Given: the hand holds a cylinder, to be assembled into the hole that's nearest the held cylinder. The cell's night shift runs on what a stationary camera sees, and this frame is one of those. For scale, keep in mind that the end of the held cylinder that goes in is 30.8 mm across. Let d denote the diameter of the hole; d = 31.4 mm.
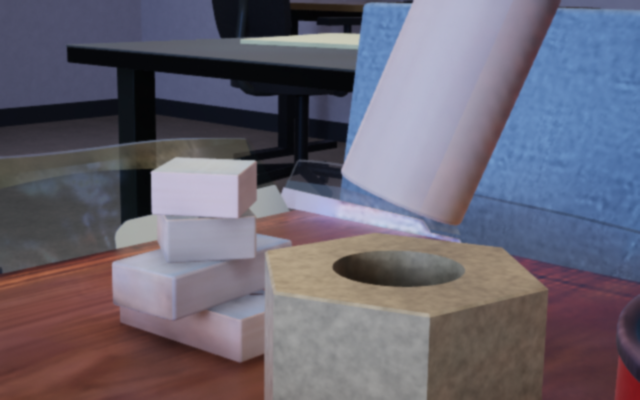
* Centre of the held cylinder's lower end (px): (399, 199)
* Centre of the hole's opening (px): (398, 267)
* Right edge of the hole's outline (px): (466, 270)
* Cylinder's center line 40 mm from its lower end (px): (471, 38)
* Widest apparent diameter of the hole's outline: 132 px
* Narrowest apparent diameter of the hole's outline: 36 px
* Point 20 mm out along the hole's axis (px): (401, 183)
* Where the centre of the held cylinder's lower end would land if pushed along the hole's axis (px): (397, 267)
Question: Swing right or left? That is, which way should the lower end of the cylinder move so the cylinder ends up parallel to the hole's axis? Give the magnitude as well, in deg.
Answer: Right, 22 deg
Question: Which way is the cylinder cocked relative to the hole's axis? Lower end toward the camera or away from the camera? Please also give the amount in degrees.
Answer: Toward, 5 deg
